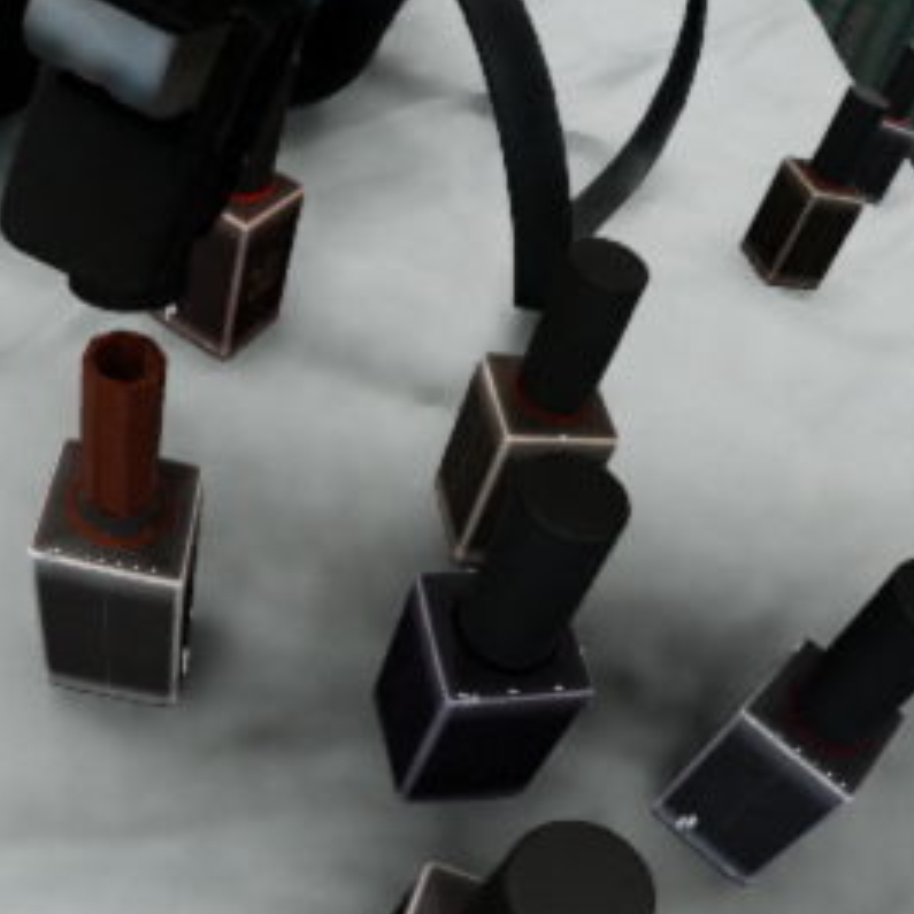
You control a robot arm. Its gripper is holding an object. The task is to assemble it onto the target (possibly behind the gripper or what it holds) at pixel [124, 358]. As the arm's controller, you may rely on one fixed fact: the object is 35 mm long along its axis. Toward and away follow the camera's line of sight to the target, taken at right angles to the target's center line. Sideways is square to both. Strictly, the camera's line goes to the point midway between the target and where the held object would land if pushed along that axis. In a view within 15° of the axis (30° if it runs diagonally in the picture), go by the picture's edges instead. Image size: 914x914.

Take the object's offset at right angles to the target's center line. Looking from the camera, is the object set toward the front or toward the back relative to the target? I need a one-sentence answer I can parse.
It is set toward the front.

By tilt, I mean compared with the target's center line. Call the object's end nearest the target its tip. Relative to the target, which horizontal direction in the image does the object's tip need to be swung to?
Left

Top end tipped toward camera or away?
away

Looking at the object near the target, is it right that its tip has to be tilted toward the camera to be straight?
No
